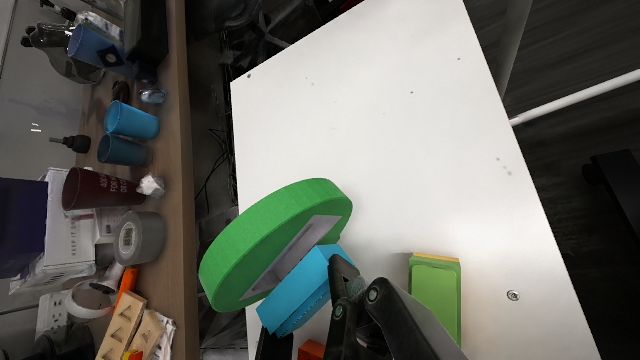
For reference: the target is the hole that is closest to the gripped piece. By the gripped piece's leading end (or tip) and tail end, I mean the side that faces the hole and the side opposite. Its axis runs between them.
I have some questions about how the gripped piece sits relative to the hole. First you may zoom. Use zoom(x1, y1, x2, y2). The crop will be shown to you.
zoom(150, 150, 360, 360)
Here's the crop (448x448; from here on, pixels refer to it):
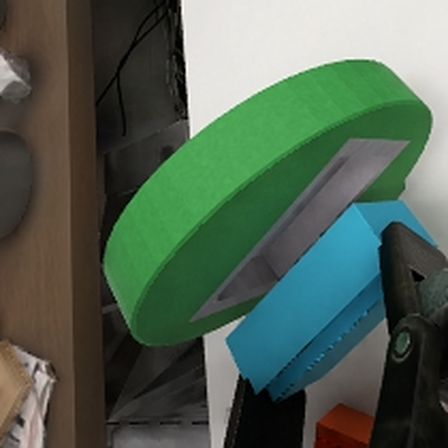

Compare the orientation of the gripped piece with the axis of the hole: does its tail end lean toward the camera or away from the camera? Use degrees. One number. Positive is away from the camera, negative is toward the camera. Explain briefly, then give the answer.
If it were straight, the gripped piece would be seen about 77° from end-on
It's seen about 74° from end-on
Its tail end leans 77 - 74 = 3° toward the camera, so its leading end points away from the camera
Answer: -3

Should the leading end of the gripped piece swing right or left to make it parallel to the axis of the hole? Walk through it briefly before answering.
Leading end at (316, 267)
20 mm back along its center line: (350, 322)
If it were straight, that would be at (353, 320)
The difference has a component of 3.7 px left
At about 3.42 px/mm, that's 3.7 / 3.42 = 1.1 mm
Its tail end leans asin(1.1 / 20) = 3° that way, so its leading end points right
Answer: left

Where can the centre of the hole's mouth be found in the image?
(306, 226)

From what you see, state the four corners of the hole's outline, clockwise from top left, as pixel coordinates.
(340, 157), (392, 156), (279, 279), (210, 304)

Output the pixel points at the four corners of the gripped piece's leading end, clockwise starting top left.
(352, 203), (402, 200), (288, 316), (224, 339)

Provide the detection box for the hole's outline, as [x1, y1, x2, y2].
[210, 156, 392, 304]

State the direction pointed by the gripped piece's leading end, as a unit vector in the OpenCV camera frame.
[-0.57, -0.65, 0.51]

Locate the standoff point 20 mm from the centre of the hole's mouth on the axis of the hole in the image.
(340, 274)

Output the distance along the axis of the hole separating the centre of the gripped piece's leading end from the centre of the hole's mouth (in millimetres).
14.3 mm

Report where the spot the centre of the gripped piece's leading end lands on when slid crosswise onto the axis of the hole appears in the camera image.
(330, 260)

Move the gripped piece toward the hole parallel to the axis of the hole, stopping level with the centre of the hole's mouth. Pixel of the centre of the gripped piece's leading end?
(292, 232)

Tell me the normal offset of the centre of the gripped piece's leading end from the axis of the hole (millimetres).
6.6 mm
